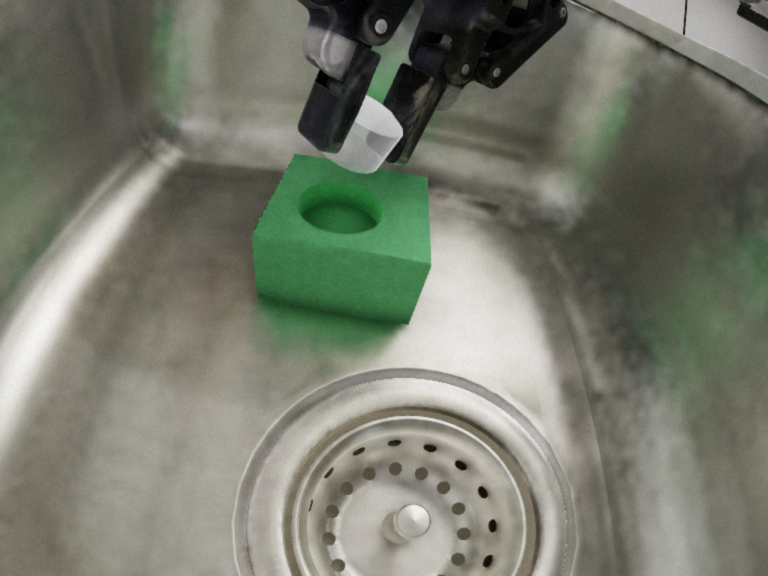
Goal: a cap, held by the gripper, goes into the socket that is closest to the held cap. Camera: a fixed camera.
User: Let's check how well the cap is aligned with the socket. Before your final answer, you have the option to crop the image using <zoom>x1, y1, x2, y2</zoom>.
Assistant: <zoom>210, 60, 440, 290</zoom>
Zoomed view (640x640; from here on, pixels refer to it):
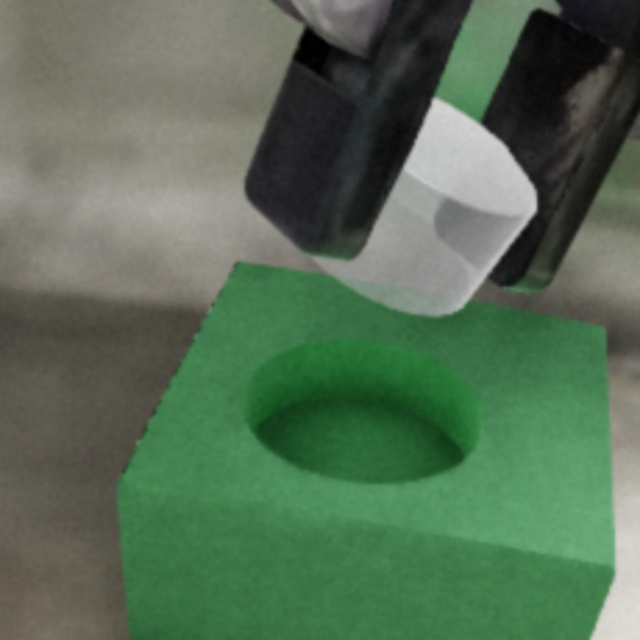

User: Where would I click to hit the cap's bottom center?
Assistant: (378, 242)

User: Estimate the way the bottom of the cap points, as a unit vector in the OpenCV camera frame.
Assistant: [-0.54, 0.53, 0.65]

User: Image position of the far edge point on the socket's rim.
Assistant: (372, 341)

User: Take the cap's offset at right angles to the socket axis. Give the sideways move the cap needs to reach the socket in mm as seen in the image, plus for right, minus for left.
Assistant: +1 mm

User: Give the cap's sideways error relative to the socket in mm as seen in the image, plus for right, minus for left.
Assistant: -1 mm

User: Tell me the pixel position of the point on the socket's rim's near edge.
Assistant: (354, 482)

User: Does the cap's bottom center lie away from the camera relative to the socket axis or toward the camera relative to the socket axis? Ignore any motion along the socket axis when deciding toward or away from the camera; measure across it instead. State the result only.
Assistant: away

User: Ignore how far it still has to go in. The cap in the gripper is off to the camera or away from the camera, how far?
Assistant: Away from the camera, 13 mm.

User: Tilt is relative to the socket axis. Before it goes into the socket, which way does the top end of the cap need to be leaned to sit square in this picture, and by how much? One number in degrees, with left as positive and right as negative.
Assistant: 22°

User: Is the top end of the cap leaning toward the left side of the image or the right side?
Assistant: Right side

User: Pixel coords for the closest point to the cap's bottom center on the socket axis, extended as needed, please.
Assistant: (380, 289)

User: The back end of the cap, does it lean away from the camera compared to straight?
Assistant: No

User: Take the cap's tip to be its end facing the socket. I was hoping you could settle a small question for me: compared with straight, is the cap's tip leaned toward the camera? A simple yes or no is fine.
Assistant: No

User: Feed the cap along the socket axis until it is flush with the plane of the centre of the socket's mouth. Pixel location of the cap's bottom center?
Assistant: (363, 352)

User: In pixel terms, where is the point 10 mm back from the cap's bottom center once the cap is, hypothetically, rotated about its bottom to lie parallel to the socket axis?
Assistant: (388, 177)

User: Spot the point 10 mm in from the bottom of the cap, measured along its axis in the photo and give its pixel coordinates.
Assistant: (415, 187)

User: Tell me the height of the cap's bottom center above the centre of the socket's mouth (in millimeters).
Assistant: 19

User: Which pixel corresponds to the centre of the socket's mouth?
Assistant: (364, 405)
